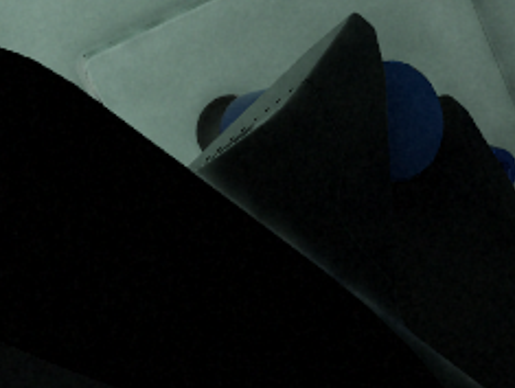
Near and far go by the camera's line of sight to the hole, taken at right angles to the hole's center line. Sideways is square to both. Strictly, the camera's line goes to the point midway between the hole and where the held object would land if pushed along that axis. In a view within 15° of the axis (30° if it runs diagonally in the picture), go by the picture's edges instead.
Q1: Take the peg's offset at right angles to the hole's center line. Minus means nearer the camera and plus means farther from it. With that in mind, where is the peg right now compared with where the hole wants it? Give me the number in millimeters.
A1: -5.4 mm
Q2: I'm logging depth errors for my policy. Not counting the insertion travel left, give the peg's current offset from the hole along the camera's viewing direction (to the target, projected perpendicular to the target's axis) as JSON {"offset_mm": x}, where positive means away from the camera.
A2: {"offset_mm": -5.4}
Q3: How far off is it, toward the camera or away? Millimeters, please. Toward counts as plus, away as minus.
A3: +5.4 mm
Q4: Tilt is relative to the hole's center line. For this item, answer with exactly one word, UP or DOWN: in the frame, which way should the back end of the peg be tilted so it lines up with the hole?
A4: DOWN
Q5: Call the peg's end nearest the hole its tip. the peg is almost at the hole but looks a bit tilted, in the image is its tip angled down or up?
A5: its tip is angled down.
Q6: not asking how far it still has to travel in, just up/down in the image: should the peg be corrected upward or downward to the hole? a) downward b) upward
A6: a
